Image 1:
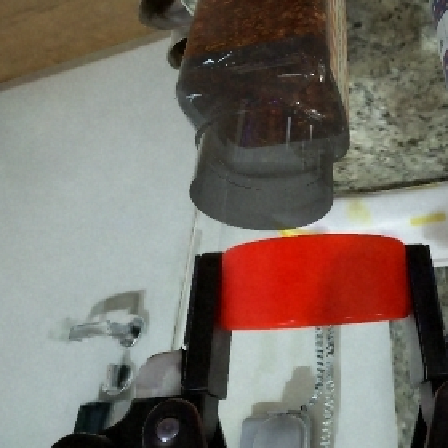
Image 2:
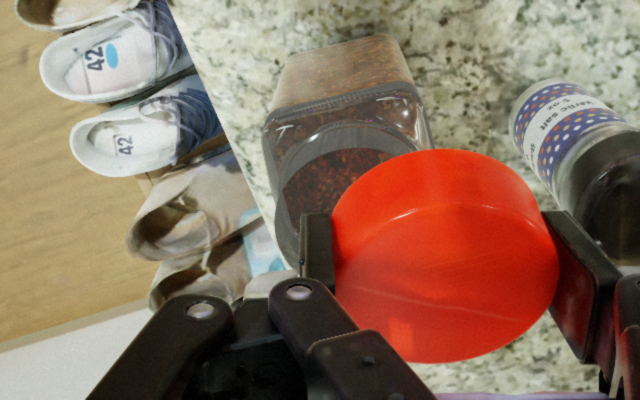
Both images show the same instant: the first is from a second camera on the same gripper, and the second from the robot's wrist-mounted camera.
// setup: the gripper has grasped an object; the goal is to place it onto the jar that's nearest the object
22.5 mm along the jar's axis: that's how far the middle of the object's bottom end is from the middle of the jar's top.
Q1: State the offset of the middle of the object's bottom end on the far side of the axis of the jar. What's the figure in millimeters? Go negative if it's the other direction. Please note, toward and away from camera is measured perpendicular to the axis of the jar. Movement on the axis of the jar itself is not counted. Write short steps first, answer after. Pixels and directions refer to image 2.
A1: Image 2: leading end at (430, 234), jar at (356, 225)
Image 1: leading end at (315, 250), jar at (263, 201)
Let g be the gap along the axis, d the offset away from image 2's camera, and s the offset to the right in image 2
s ≈ 20.4 mm
In image 2 it looks 3.3 mm out along the axis: 0.45 g + 0.89 d - 0.1 s = 3.3
In image 1 it looks 13.9 mm out along the axis: 0.88 g + 0.45 d - 0.17 s = 13.9
Solving: g = 22.5 mm, d = -5.4 mm
Answer: -5.4
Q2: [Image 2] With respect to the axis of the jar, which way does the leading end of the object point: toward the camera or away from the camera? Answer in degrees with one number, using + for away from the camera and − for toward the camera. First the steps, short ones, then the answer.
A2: Leading end at (430, 234)
20 mm back along its center line: (443, 289)
If it were straight, that would be at (441, 273)
The difference has a component of 16.8 px away from the camera
At about 3.55 px/mm, that's 16.8 / 3.55 = 4.7 mm
Its back end leans asin(4.7 / 20) = 14° that way, so its leading end points toward the camera
Answer: -14
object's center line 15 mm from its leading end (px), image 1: (316, 299)
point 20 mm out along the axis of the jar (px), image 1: (258, 253)
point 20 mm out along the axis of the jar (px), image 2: (357, 258)
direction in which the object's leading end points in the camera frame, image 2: [-0.01, -0.62, 0.79]
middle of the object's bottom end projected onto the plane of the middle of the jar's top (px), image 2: (420, 199)
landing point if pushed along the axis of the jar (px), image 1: (316, 188)
